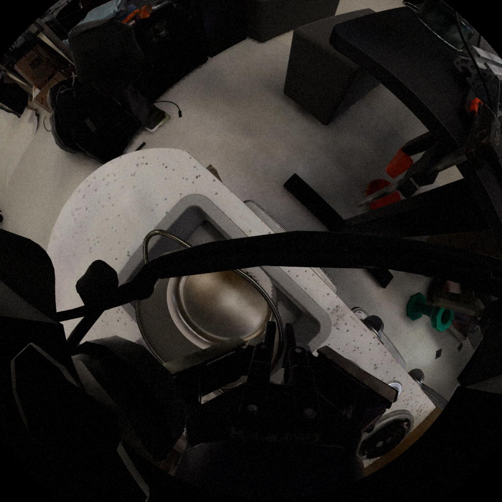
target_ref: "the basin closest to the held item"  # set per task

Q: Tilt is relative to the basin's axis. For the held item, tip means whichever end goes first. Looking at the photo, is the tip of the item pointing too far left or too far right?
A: It's pointing too far right.
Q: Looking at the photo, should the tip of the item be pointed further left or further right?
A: It should be pointed further left.
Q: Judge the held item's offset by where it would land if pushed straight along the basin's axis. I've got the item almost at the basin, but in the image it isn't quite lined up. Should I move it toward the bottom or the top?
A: bottom
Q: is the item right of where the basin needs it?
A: yes
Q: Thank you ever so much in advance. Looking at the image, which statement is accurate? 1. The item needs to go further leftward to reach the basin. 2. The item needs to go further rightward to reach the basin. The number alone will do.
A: 1
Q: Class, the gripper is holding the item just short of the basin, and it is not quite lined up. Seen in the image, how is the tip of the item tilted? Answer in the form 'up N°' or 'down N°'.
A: up 12°
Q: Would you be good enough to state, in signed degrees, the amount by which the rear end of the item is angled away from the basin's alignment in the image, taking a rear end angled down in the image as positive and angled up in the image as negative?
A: +12°
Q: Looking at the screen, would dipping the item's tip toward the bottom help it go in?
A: Yes
